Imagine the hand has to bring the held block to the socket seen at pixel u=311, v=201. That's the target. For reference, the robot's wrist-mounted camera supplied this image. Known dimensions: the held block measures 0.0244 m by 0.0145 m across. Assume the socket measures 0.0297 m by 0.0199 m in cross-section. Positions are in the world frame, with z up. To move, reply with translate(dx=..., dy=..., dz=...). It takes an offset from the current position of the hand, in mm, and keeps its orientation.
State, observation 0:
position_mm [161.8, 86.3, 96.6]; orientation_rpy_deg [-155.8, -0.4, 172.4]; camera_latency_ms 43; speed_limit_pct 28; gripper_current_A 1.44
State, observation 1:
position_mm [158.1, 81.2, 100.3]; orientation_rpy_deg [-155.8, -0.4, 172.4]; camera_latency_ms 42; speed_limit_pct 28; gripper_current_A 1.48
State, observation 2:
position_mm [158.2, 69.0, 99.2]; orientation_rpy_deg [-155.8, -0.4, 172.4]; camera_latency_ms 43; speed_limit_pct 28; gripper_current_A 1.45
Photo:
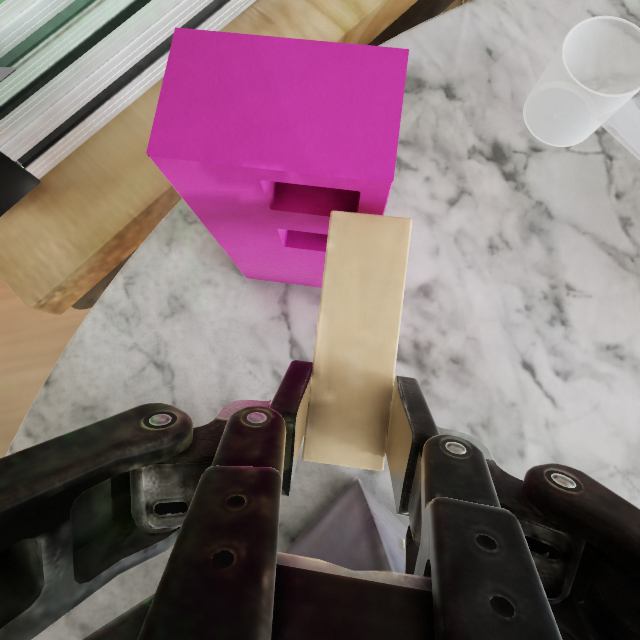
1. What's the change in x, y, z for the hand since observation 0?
[-3.6, -17.3, 2.6]

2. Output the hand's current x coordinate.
158.2 mm
